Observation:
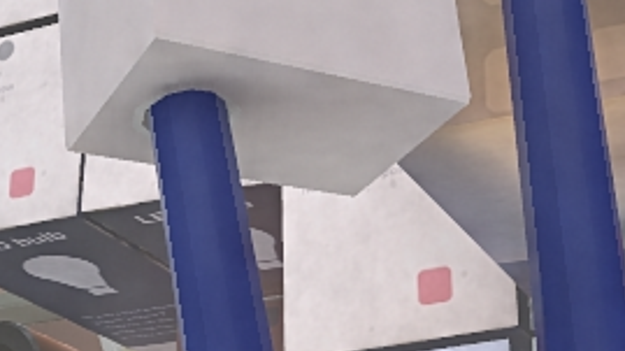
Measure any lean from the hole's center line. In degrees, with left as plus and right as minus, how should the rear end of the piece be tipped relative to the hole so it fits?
+4°

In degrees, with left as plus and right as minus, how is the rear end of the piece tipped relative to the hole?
-4°

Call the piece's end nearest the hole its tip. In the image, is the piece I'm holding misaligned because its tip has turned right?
No

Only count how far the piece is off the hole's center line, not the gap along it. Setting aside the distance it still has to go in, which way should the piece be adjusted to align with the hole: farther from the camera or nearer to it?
Farther

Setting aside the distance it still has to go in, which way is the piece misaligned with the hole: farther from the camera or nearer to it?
Nearer
